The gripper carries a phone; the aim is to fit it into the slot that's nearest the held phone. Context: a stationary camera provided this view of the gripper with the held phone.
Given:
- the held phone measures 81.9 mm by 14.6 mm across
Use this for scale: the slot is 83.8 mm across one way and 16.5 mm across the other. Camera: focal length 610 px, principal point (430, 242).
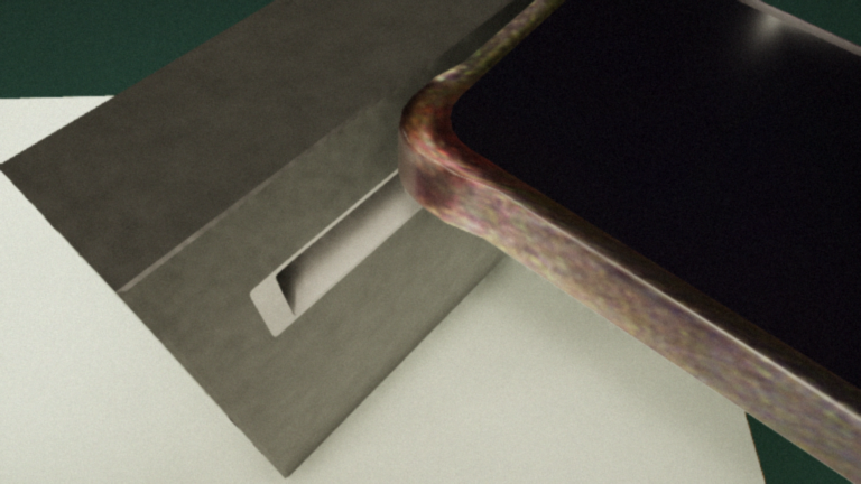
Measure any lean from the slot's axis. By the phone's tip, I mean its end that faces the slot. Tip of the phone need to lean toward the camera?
No

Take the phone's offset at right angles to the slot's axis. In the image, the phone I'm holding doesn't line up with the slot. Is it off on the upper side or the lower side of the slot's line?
upper

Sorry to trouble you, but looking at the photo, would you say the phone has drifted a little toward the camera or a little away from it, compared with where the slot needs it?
toward

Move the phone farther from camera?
Yes

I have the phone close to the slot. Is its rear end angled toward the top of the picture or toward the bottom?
Bottom
